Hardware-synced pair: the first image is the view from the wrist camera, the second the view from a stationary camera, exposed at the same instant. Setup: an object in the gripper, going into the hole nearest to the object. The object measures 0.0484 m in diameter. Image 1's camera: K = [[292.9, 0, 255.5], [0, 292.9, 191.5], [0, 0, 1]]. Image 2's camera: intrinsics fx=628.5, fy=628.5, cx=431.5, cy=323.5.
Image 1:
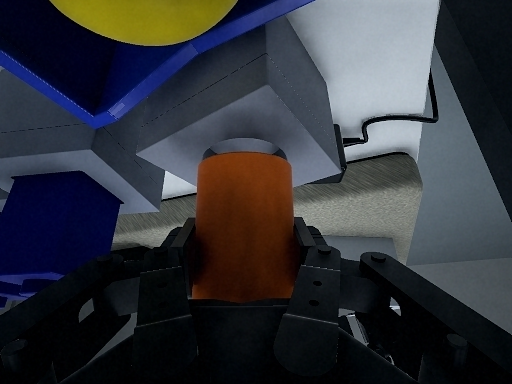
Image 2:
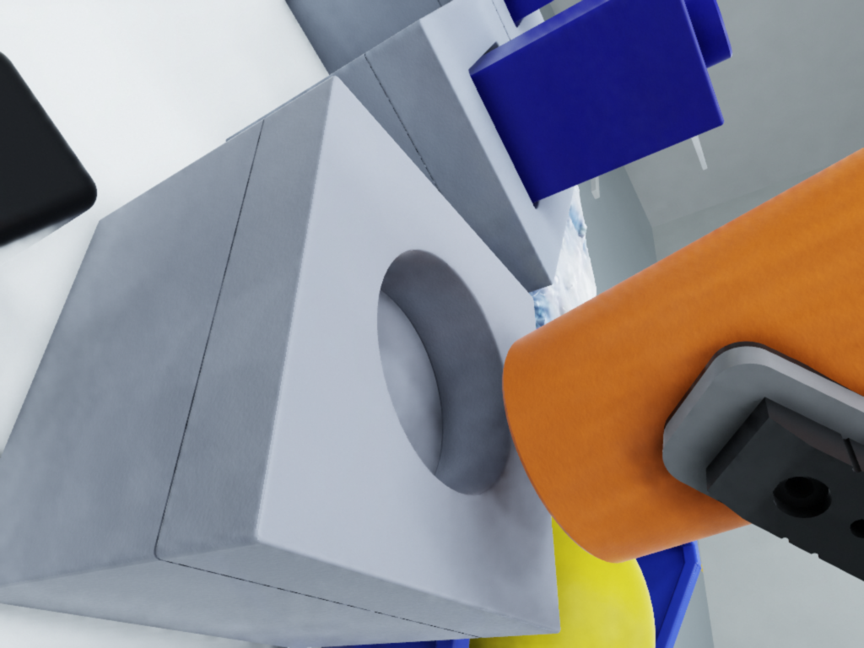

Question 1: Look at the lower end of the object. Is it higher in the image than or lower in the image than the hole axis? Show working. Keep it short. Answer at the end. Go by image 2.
Leading end at [573, 442], hole at [454, 367]
Gap along the axis ≈ 17.6 mm
Pushed straight in, it lands at [498, 458]
Its miss has a component of 99.1 px toward the bottom of the picture
Scale that way ≈ 4.7 px/mm
Offset = 99.1 / 4.7 = 21.1 mm
Answer: lower
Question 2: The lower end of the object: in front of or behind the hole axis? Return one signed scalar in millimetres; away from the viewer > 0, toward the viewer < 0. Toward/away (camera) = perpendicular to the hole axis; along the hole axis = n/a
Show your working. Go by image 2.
Image 2: leading end at [573, 442], hole at [454, 367]
Image 1: leading end at [245, 169], hole at [244, 164]
Let g be the gap along the axis, d the offset away from image 2's camera, and s the offset downward in image 2
s ≈ 21.1 mm
In image 2 it looks 19.3 mm out along the axis: 0.89 g + 0.46 d - 0.04 s = 19.3
In image 1 it looks 0.2 mm across the axis (right is positive): -0.9 d + 0.43 s = 0.2
Solving: g = 17.5 mm, d = 9.9 mm
Answer: +9.9
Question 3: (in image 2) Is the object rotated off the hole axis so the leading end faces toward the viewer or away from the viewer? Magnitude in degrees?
5 degrees away
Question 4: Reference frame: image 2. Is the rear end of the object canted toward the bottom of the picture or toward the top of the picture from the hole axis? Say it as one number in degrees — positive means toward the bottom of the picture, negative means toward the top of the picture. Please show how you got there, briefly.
Leading end at [573, 442]
50 mm back along its center line: [828, 334]
If it were straight, that would be at [852, 384]
The difference has a component of 56.3 px toward the top of the picture
At about 6.12 px/mm, that's 56.3 / 6.12 = 9.2 mm
Its rear end leans asin(9.2 / 50) = 11° that way, so its leading end points toward the bottom of the picture
Answer: -11
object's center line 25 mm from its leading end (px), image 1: [245, 216]
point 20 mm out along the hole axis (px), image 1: [244, 193]
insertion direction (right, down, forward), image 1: [-0.01, -0.89, 0.45]
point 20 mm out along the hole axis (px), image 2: [541, 341]
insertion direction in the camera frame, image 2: [-0.84, 0.28, 0.47]
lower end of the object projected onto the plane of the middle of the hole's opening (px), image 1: [245, 141]
